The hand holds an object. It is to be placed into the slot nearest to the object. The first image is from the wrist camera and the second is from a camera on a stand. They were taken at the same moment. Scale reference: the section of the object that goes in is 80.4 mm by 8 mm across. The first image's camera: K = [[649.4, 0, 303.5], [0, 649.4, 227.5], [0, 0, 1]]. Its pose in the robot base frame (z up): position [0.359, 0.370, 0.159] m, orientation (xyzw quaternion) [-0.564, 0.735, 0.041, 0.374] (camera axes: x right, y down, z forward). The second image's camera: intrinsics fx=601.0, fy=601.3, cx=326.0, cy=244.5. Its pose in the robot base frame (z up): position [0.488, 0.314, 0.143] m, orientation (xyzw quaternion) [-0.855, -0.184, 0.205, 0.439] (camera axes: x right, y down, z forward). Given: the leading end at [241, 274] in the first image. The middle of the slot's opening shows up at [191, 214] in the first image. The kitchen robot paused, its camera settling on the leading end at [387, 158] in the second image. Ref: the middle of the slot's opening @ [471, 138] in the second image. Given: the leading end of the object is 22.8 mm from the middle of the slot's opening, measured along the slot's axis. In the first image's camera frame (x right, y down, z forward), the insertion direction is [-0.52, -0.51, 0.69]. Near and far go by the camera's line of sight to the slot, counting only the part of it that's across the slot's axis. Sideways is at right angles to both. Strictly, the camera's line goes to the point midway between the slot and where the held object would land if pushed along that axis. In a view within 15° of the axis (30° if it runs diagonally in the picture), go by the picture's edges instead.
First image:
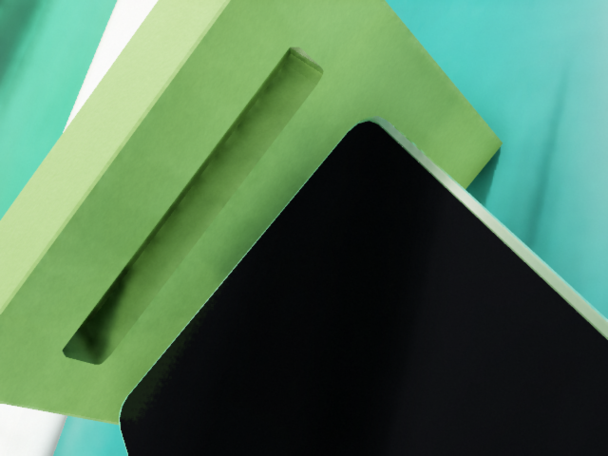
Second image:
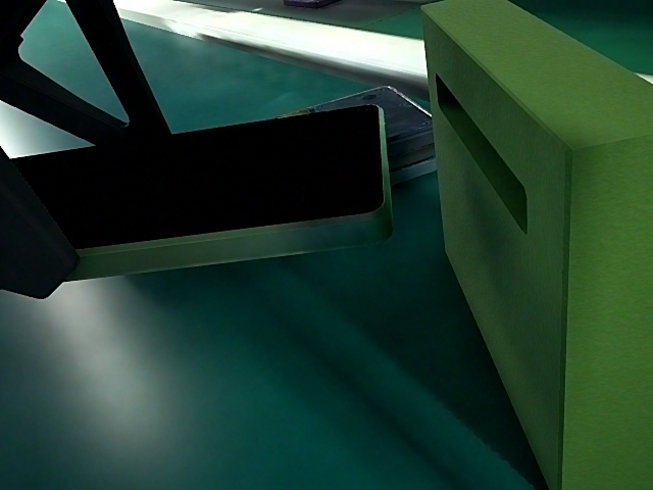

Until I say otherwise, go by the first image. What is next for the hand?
Tilt the object's tail end 6° right, pivoting on its leading end. Roll it 4° clockwise, as seen from its tail end. Then slide it straight in.
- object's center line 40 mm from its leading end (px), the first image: [339, 441]
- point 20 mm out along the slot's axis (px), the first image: [232, 264]
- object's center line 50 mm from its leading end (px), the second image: [209, 183]
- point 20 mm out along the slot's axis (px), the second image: [397, 153]
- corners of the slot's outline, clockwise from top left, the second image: [435, 71], [526, 190], [527, 238], [438, 106]
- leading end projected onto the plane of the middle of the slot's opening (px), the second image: [472, 140]
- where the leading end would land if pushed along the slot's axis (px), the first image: [194, 215]
